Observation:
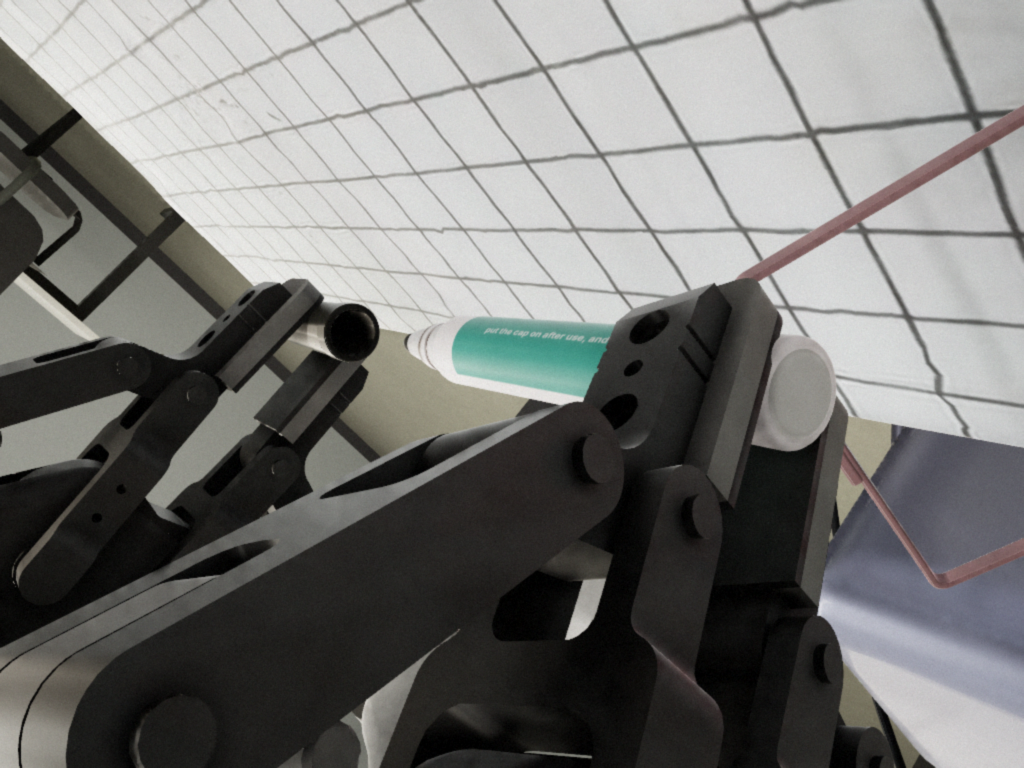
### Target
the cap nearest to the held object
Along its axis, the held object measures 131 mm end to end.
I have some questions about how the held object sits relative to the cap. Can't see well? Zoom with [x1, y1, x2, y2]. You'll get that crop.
[300, 260, 480, 440]
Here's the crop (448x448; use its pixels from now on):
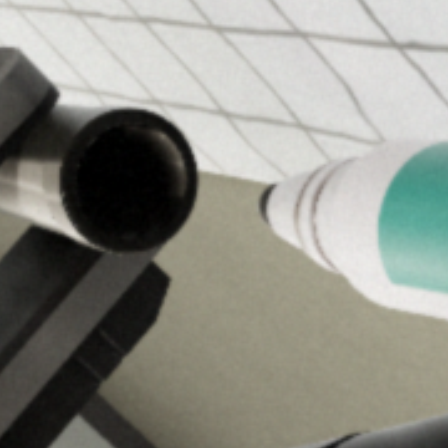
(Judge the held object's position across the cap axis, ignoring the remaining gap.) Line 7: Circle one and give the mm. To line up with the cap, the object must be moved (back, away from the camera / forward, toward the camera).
Forward, toward the camera, 7.9 mm
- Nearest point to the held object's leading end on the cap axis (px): [194, 194]
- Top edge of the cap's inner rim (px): [143, 124]
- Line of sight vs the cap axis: 22.4 degrees
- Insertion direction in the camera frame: [-0.52, -0.12, 0.84]
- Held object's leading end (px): [263, 204]
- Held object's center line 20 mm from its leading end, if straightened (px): [351, 221]
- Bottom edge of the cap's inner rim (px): [121, 239]
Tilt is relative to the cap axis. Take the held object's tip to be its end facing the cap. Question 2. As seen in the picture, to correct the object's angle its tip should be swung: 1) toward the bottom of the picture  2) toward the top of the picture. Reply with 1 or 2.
2
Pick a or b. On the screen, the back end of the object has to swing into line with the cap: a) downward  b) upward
a
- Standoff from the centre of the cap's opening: 16.9 mm
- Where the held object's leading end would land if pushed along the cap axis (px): [198, 191]
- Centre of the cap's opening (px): [132, 181]
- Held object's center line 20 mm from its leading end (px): [350, 215]
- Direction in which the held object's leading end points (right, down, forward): [-0.52, -0.09, 0.85]
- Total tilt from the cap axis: 1.7 degrees
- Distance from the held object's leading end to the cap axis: 7.9 mm
